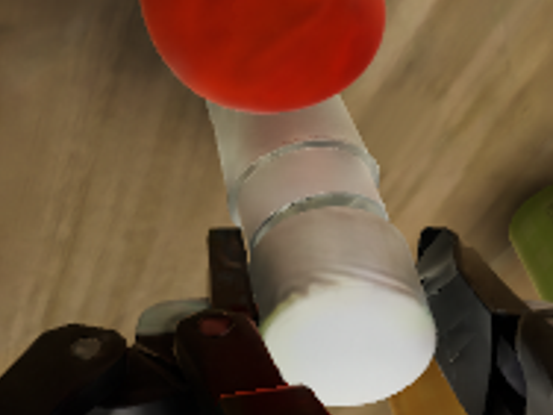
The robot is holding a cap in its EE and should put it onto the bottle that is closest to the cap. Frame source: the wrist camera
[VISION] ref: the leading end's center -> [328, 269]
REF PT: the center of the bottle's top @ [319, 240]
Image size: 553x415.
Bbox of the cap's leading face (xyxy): [246, 206, 410, 326]
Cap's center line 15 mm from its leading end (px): [342, 329]
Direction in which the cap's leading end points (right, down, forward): [0.01, -0.49, 0.87]
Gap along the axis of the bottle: 5.9 mm
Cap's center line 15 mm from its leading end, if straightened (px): [350, 337]
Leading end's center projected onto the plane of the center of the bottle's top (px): [320, 245]

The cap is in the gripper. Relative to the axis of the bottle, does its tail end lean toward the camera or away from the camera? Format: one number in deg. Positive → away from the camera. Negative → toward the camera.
-11

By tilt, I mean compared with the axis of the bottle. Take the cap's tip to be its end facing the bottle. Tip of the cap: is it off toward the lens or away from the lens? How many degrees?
Away from the lens, 11°

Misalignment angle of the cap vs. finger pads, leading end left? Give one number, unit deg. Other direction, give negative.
1

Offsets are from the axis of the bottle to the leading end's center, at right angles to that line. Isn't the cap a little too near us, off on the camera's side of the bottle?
No

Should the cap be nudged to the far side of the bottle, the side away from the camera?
No
